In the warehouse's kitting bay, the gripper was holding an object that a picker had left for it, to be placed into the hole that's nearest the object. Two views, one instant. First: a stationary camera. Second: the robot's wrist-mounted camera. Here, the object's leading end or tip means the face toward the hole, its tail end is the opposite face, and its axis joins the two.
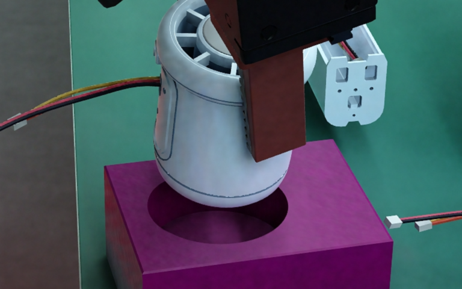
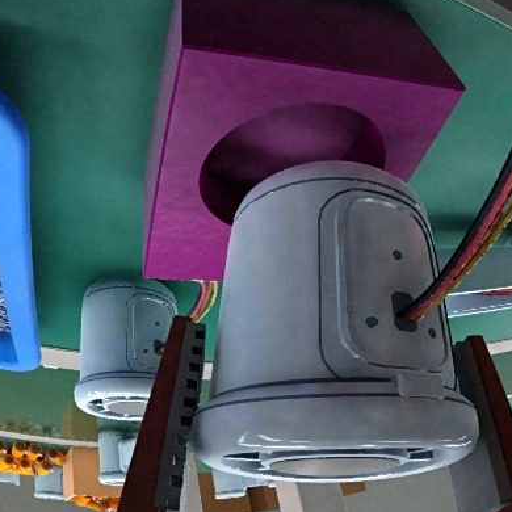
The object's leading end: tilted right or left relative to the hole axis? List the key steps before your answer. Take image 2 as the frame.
Leading end at (330, 221)
50 mm back along its center line: (334, 406)
If it were straight, that would be at (386, 401)
The difference has a component of 51.1 px left
At about 4.83 px/mm, that's 51.1 / 4.83 = 10.6 mm
Its tail end leans asin(10.6 / 50) = 12° that way, so its leading end points right
So: Right
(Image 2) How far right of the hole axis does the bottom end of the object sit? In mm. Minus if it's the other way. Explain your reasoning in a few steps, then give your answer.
Leading end at (330, 221), hole at (295, 177)
Gap along the axis ≈ 12.6 mm
Pushed straight in, it lands at (319, 186)
Its miss has a component of 20.5 px right
Scale that way ≈ 3.62 px/mm
Offset = 20.5 / 3.62 = 5.7 mm
So: 5.7
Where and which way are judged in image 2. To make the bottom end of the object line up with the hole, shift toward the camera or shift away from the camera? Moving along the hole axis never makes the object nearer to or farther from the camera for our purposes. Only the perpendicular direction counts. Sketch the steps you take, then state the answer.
Image 2: leading end at (330, 221), hole at (295, 177)
Image 1: leading end at (220, 163), hole at (217, 204)
Let g be the gap along the axis, d the offset away from image 2's camera, and s the offset to the right in image 2
s ≈ 5.7 mm
In image 2 it looks 13.7 mm out along the axis: 0.77 g + 0.64 d - 0.02 s = 13.7
In image 1 it looks 0.7 mm across the axis (right is positive): 0.72 d - 0.69 s = 0.7
Solving: g = 12.6 mm, d = 6.4 mm
So: Toward
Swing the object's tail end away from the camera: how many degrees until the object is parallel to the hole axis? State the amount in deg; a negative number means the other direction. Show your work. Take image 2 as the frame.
If it were straight, the object would be seen about 56° from end-on
It's seen about 52° from end-on
Its tail end leans 56 - 52 = 4° toward the camera, so its leading end points away from the camera
So: 4
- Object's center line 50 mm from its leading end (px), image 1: (234, 62)
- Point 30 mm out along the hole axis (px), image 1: (219, 135)
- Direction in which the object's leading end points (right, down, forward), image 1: [-0.10, 0.72, 0.68]
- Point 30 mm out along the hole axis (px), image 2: (321, 272)
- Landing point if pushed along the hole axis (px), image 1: (220, 192)
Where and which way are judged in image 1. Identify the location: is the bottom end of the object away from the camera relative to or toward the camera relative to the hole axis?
Away
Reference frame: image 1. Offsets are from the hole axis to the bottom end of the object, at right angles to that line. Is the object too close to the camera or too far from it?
Too far
